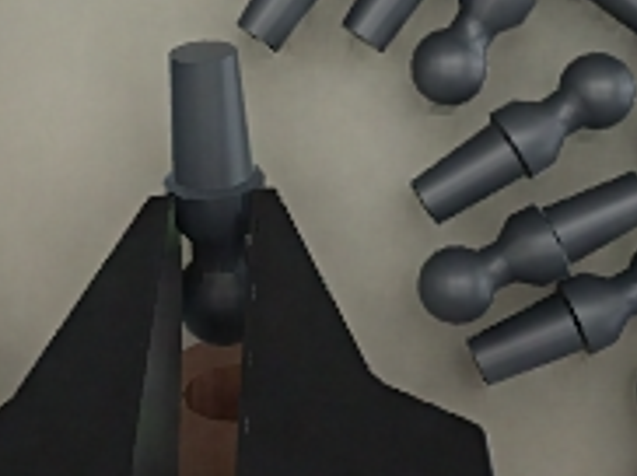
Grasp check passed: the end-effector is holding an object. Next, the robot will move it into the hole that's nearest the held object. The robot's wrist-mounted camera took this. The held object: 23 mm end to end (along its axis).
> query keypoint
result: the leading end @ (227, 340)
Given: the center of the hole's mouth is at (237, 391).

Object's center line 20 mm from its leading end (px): (206, 91)
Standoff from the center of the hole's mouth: 4.6 mm
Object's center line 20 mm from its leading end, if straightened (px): (213, 89)
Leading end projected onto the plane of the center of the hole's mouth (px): (230, 395)
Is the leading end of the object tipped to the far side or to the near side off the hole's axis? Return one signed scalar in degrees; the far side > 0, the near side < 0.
1
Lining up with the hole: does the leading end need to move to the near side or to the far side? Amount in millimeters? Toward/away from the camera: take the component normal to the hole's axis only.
Far side, 0.4 mm
